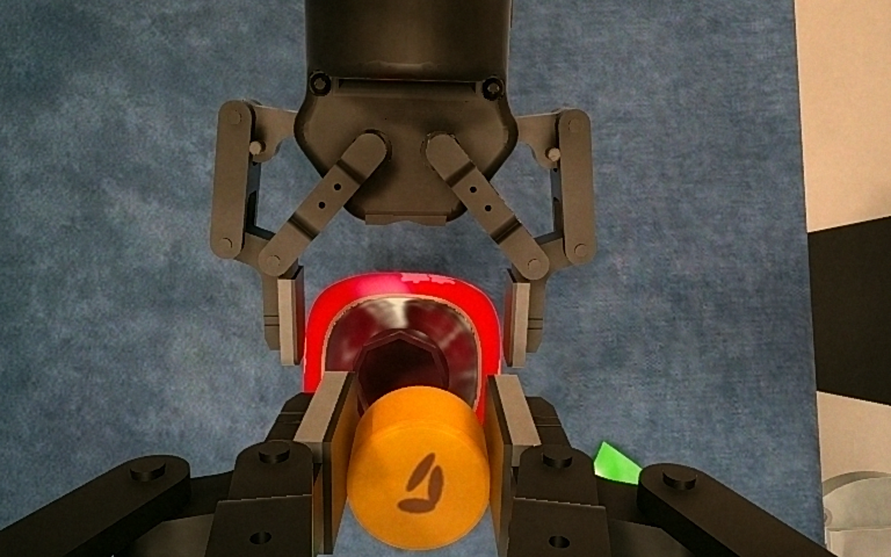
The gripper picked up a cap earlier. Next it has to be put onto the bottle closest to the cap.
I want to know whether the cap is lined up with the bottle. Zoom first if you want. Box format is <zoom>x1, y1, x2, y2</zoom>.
<zoom>220, 167, 610, 557</zoom>
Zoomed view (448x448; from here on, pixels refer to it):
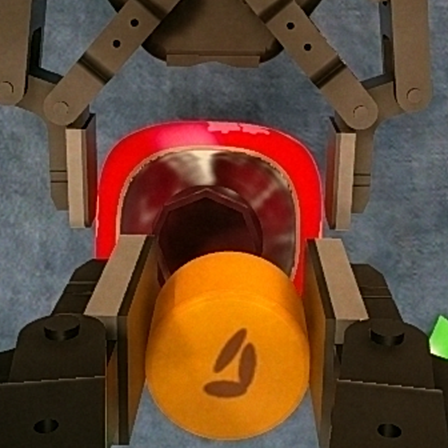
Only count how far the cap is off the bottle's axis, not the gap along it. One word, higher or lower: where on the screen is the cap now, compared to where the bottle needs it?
lower
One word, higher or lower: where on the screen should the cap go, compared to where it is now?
higher
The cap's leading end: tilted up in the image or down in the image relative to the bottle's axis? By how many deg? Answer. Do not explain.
16.9 degrees up
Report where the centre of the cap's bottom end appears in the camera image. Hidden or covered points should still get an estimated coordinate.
(229, 322)
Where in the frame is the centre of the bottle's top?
(204, 248)
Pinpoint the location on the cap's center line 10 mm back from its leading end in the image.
(228, 347)
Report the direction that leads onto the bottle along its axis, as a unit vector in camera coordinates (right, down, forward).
[-0.04, 0.05, 1.00]
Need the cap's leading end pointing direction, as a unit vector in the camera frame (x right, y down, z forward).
[-0.03, -0.24, 0.97]
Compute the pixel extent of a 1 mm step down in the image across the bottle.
4.7
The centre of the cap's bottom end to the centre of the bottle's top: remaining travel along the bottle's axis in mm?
Unclear from nearly end-on: roughly 2 to 20 mm. A look from the side would help.
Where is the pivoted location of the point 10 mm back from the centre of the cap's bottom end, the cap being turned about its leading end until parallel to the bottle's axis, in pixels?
(229, 332)
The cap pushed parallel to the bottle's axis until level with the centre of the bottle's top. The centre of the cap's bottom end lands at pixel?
(228, 311)
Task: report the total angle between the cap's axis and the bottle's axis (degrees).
16.9
